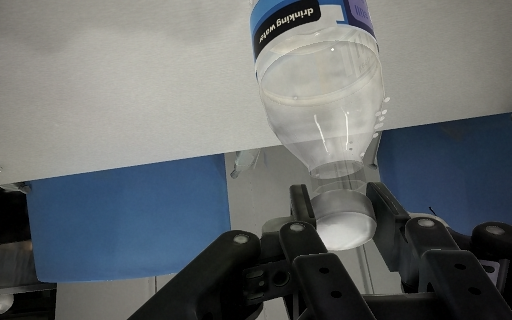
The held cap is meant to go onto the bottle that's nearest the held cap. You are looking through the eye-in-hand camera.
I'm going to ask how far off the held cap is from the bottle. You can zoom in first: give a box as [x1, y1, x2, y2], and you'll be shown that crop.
[270, 160, 390, 280]
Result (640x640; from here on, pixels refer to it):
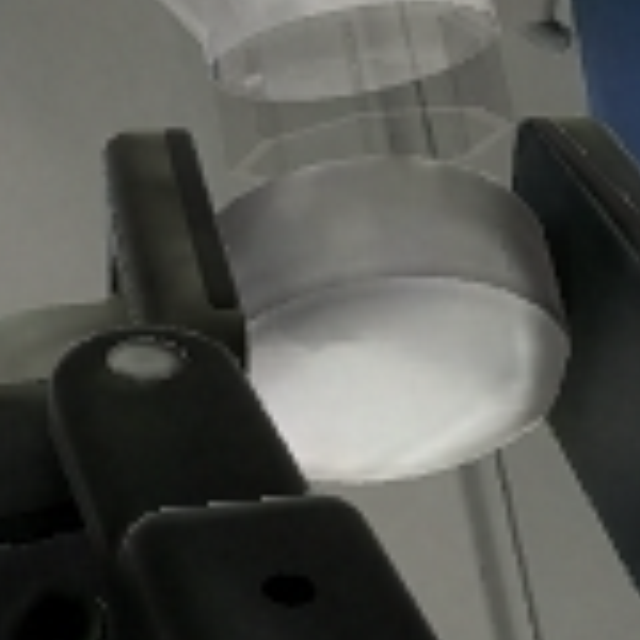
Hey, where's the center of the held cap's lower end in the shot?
[358, 264]
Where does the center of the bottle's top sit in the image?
[370, 150]
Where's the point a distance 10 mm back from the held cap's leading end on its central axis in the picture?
[378, 368]
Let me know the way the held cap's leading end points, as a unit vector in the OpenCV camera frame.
[-0.01, -0.73, 0.69]
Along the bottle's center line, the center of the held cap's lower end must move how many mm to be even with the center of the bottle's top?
10.5 mm
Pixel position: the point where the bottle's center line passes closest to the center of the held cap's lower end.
[394, 270]
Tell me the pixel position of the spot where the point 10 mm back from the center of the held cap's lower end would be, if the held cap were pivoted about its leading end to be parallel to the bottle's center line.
[380, 386]
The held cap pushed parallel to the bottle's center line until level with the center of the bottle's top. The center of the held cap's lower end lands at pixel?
[335, 141]
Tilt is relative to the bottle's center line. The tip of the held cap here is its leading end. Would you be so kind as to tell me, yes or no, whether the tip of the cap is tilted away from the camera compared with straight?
Yes
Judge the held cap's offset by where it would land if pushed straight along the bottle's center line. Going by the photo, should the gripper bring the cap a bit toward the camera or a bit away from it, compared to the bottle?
A bit away from the camera, 4.9 mm.
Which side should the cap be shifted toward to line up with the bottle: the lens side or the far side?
the far side
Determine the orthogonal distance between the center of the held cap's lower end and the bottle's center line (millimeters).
5.6
